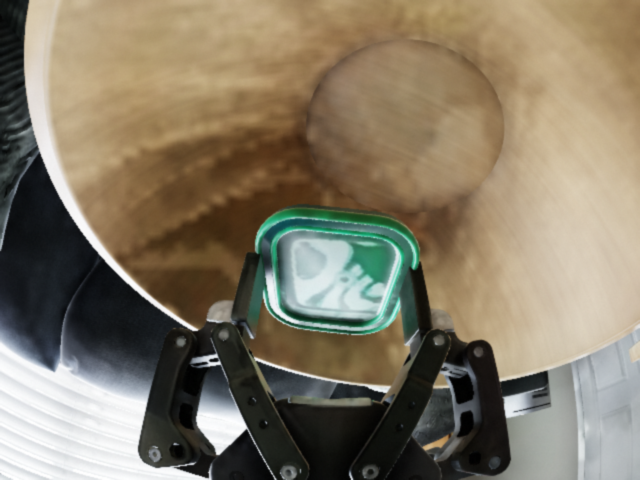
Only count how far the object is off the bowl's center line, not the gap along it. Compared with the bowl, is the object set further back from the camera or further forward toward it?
Further back
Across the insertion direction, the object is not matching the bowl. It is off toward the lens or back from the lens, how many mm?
Back from the lens, 24.5 mm.
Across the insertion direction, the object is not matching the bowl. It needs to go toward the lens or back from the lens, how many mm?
Toward the lens, 24.5 mm.
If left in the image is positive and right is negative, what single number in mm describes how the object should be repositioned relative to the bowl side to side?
-37.1 mm
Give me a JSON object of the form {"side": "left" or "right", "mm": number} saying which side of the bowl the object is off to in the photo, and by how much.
{"side": "left", "mm": 37.1}
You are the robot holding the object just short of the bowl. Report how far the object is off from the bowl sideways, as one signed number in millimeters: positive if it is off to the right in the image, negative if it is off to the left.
-37.1 mm
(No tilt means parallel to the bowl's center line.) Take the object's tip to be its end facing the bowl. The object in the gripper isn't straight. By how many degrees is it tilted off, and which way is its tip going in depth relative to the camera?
11.5°, tip away from the camera
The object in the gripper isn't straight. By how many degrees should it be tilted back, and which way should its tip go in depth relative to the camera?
11.5°, tip toward the camera
